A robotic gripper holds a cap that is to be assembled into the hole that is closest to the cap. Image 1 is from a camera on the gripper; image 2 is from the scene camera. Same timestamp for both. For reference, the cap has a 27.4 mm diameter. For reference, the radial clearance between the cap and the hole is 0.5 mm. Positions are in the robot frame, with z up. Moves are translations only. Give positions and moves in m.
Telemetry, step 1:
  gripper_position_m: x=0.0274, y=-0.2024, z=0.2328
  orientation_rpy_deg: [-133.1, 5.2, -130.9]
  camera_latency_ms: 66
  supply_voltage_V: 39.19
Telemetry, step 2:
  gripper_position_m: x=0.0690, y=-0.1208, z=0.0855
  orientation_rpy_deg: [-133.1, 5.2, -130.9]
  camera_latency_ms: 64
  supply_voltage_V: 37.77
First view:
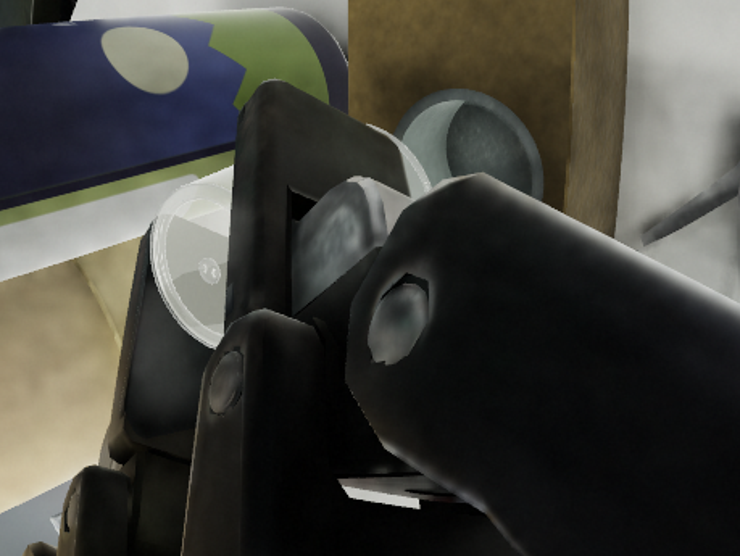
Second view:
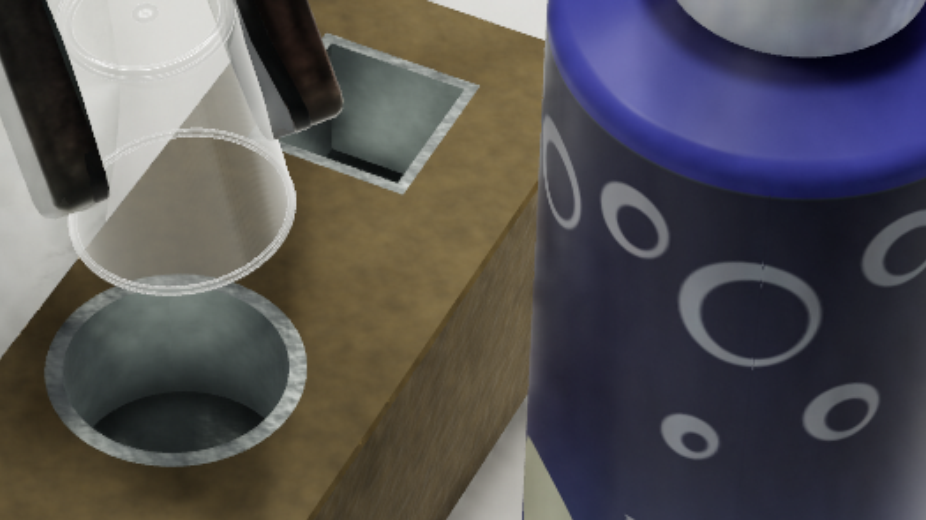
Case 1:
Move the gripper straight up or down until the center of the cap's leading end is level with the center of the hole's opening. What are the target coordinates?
x=0.0690, y=-0.1208, z=0.0556
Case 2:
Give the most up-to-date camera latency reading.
64 ms
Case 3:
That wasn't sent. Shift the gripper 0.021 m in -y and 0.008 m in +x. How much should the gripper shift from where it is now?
x=0.0080, y=-0.0210, z=0.0000
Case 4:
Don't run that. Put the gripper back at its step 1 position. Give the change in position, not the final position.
x=-0.0416, y=-0.0816, z=0.1473
